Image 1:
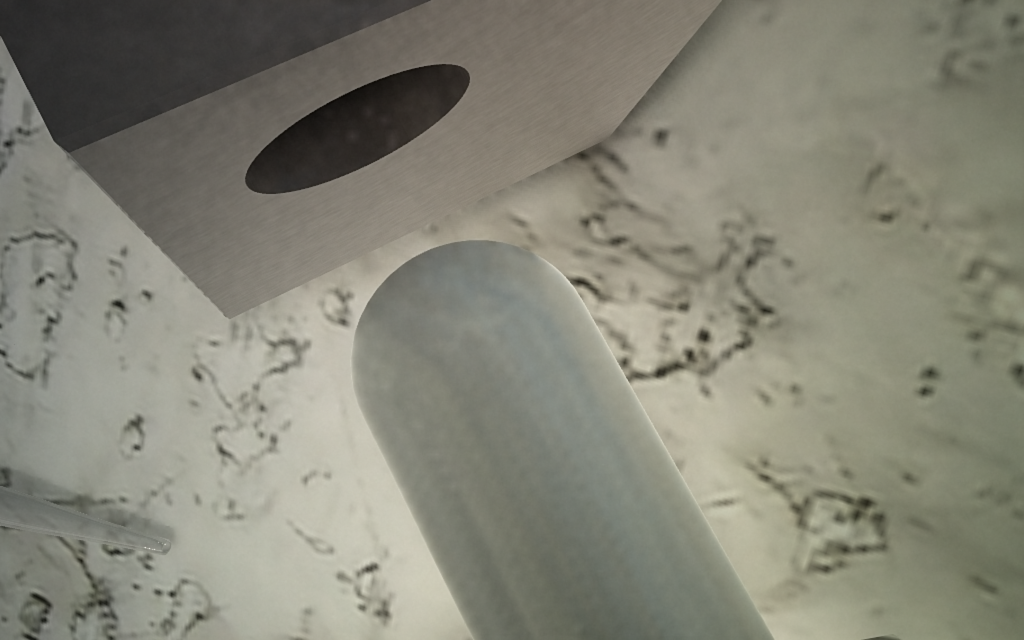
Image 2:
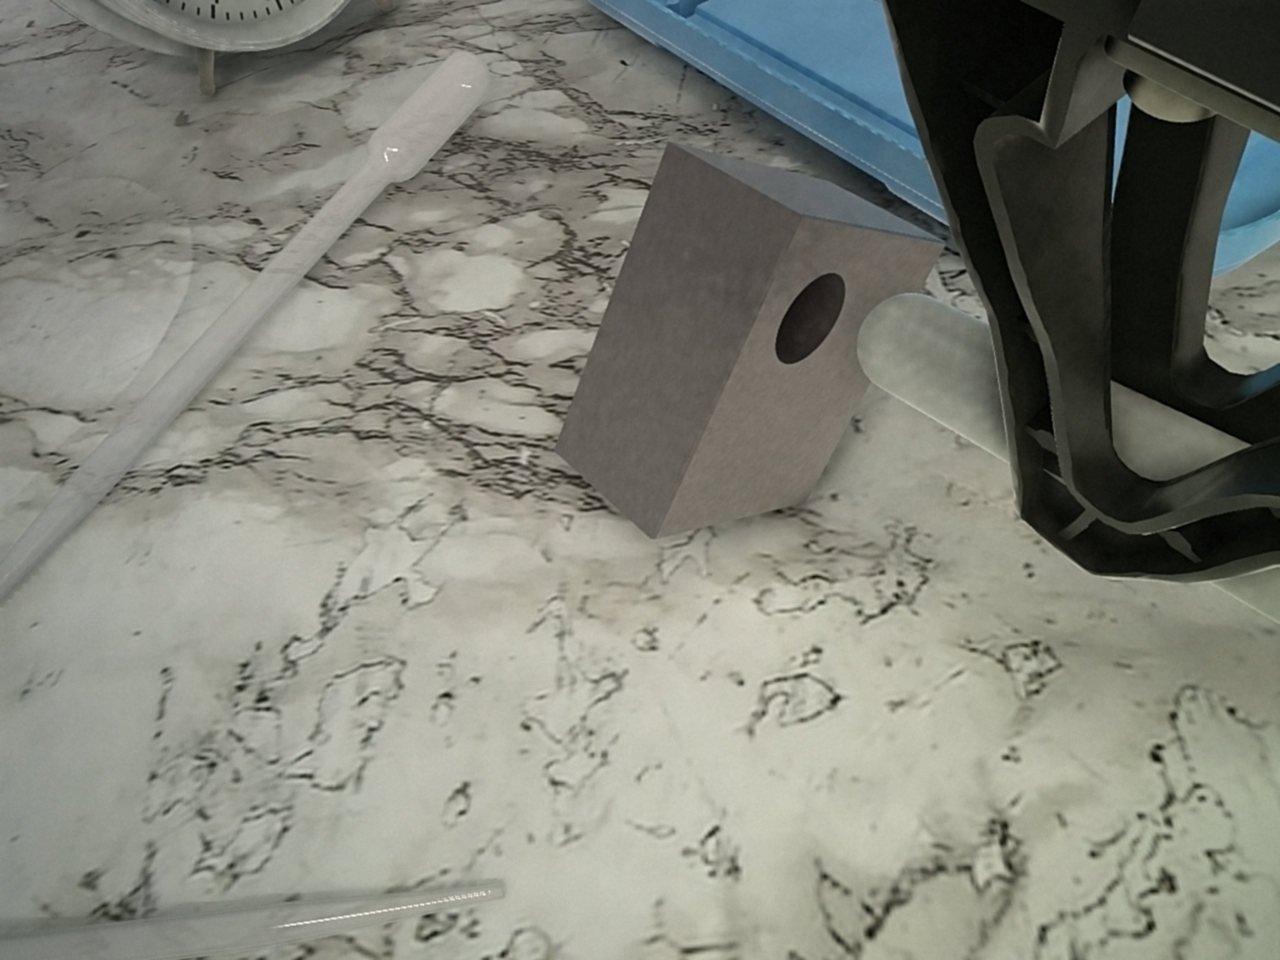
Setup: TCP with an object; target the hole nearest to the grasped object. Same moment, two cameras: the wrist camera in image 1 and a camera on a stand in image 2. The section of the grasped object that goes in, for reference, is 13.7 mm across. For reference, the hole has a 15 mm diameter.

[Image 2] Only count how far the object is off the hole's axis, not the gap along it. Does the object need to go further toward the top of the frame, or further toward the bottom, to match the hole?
Further toward the bottom

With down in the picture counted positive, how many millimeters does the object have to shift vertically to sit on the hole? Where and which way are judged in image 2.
4 mm

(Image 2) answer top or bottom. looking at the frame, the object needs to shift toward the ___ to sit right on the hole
bottom

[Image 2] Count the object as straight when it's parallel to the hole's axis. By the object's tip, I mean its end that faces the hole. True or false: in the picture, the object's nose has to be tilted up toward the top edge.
True

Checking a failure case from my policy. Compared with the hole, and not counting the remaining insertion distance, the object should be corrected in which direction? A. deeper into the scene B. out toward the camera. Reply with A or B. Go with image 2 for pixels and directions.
A

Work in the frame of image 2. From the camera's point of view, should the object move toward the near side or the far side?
Toward the far side.
